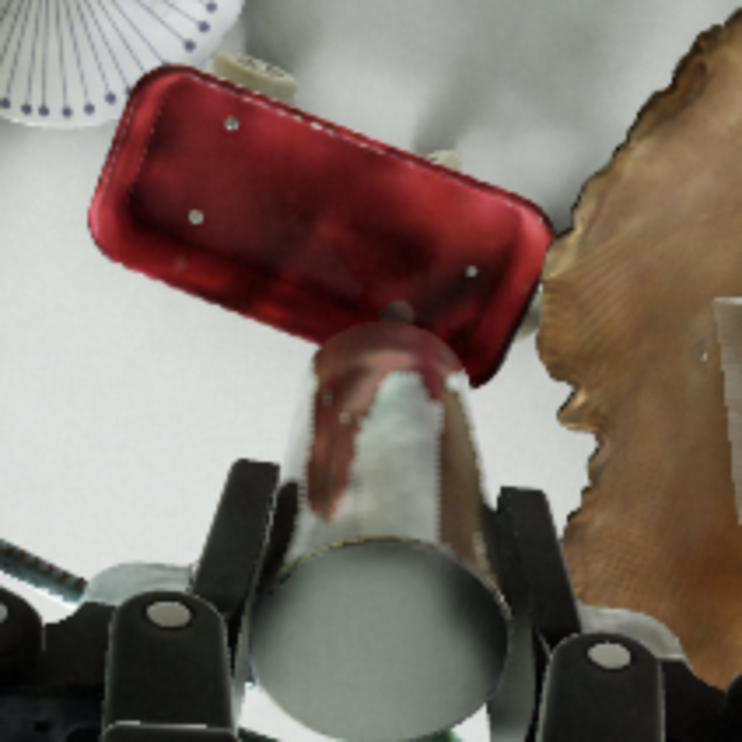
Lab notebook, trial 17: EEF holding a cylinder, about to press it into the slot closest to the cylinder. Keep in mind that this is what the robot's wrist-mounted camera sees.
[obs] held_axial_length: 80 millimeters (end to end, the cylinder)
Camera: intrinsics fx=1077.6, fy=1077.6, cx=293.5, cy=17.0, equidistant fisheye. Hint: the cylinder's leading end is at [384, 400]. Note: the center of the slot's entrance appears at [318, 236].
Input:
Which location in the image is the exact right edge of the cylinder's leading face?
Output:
[469, 408]
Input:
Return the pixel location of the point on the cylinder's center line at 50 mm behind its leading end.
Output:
[381, 530]
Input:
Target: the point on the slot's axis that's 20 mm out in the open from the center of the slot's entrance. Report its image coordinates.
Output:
[311, 265]
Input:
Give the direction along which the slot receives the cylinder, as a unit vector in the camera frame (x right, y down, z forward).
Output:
[0.09, -0.09, 0.99]
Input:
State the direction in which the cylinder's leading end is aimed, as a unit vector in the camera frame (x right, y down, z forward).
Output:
[0.08, -0.04, 1.00]
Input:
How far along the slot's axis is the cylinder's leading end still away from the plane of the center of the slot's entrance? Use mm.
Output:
Can't tell exactly from this far: roughly 24 to 49 mm. A closer look would help.
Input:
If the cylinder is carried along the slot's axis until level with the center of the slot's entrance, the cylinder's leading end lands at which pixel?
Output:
[385, 328]
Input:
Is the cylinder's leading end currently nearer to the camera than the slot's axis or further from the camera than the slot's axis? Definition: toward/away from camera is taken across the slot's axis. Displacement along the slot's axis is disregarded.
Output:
further
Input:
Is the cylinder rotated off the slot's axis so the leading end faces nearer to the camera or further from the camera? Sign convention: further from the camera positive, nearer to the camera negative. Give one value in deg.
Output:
+3
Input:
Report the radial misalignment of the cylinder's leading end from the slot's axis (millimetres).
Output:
25.5 mm
